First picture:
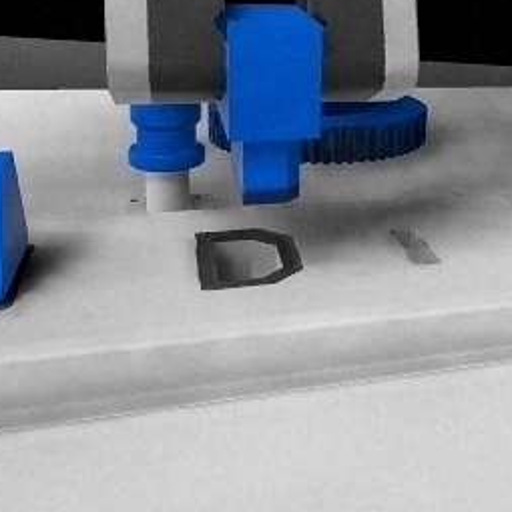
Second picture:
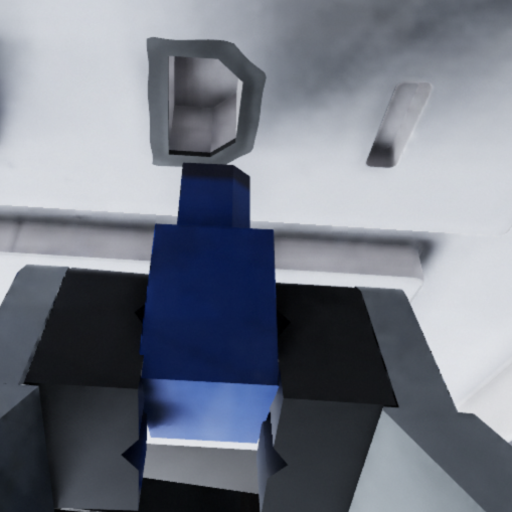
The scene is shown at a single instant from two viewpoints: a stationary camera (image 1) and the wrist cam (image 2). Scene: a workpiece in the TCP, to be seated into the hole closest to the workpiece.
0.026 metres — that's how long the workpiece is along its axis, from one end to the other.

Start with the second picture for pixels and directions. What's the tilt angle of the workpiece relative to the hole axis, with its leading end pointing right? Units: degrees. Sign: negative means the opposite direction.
0
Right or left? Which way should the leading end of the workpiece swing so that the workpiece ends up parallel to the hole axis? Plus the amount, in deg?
0°
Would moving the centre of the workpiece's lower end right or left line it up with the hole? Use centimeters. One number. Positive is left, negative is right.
0.21
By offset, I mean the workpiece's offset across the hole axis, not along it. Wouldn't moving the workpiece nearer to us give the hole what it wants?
Yes
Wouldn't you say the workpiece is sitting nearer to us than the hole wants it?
No
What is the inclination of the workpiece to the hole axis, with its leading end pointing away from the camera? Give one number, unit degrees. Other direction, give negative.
-2
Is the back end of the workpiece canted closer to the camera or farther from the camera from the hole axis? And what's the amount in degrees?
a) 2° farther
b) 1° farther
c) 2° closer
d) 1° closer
a
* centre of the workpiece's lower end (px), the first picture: (265, 184)
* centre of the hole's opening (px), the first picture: (248, 255)
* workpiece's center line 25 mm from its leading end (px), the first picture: (265, 20)
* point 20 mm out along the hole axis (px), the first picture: (247, 133)
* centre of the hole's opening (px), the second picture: (203, 112)
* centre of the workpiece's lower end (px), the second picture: (214, 204)
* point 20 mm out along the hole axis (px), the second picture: (195, 230)
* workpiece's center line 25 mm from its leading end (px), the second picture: (205, 405)
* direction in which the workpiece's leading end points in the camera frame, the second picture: [0.05, -0.78, 0.62]
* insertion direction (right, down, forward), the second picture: [0.04, -0.76, 0.65]
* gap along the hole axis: 1.29 cm
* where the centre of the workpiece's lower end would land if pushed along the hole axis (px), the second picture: (217, 133)
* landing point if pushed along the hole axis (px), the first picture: (265, 264)
